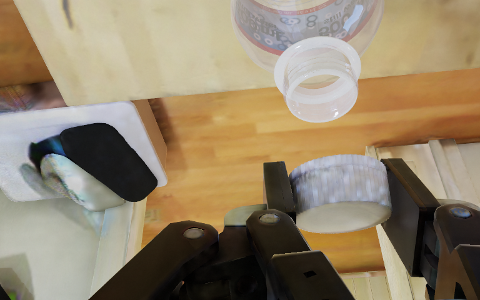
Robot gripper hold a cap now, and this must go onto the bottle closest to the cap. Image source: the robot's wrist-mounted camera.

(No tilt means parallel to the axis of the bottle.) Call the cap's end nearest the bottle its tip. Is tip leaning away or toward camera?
toward
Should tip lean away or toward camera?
away
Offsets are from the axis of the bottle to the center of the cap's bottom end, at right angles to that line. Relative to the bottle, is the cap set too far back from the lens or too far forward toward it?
Too far back from the lens, 1.6 mm.
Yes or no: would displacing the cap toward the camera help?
Yes
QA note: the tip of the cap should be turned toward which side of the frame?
Left
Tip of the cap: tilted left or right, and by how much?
Right by 2°
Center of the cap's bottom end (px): [336, 174]
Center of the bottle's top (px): [321, 98]
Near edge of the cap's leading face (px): [332, 154]
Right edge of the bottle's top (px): [357, 92]
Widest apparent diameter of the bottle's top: 72 px
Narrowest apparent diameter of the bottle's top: 50 px
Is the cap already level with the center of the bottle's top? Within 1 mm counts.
No
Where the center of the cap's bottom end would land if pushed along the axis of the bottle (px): [323, 101]
